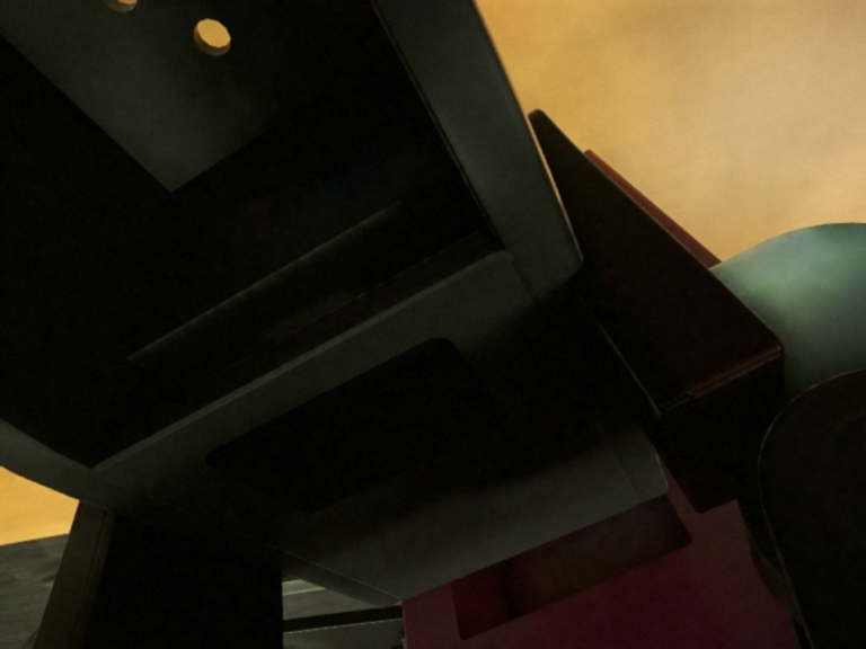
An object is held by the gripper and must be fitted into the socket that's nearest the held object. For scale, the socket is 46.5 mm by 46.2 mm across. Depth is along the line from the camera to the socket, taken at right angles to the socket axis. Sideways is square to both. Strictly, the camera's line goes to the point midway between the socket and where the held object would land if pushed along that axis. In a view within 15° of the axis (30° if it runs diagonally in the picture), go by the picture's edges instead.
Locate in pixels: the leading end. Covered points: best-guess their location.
(475, 423)
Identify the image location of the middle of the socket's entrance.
(532, 485)
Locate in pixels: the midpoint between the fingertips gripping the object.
(358, 279)
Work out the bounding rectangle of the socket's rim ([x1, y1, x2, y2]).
[426, 362, 694, 642]
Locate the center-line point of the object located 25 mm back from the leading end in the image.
(404, 343)
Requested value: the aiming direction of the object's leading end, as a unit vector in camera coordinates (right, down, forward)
[0.45, 0.56, 0.70]
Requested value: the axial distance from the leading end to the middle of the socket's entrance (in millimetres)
31.4
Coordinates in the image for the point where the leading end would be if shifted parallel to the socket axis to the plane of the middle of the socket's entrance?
(548, 503)
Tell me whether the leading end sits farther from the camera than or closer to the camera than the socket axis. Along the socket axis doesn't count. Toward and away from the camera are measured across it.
closer
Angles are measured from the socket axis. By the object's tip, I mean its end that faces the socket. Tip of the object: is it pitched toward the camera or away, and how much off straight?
Away, 9°
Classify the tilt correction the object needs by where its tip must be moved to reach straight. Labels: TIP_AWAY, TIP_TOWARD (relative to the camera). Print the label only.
TIP_TOWARD
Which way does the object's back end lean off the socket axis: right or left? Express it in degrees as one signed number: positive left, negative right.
0
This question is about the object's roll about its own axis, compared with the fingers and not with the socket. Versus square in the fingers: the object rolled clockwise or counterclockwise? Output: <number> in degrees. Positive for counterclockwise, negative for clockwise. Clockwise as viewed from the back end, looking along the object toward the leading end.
-1
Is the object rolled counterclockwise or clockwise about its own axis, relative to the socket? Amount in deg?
1° clockwise
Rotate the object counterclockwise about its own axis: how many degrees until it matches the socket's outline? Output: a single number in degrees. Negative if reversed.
1
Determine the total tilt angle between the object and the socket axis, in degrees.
9
